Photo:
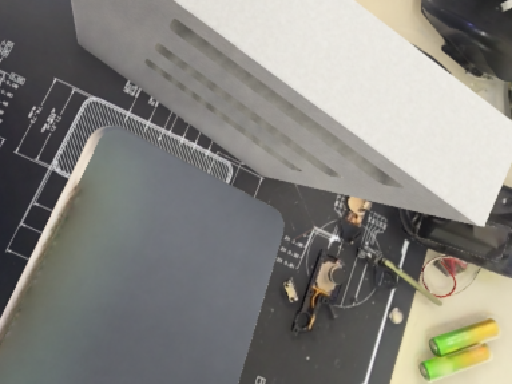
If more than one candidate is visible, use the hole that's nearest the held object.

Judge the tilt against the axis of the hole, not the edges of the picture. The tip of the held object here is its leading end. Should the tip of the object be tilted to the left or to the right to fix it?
The tip should be tilted to the right.
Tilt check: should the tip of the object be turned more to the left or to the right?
right
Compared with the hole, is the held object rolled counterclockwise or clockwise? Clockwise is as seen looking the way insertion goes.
clockwise
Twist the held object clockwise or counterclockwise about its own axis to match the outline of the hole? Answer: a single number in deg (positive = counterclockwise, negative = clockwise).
+15
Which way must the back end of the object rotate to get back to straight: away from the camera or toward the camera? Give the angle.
Away from the camera, 4°
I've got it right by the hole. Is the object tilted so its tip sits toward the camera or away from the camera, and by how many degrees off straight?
Tip away from the camera, 4°
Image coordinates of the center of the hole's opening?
(247, 112)
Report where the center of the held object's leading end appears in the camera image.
(200, 170)
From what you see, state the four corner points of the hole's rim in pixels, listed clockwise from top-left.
(157, 41), (344, 178), (328, 175), (153, 48)
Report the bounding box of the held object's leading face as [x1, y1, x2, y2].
[108, 121, 282, 212]
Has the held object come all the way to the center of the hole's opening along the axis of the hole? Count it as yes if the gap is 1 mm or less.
no
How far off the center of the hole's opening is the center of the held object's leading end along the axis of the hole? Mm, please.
26.0 mm
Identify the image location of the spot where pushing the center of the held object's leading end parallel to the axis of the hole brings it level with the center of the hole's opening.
(241, 107)
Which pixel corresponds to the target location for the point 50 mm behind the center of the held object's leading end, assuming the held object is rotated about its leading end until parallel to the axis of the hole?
(111, 309)
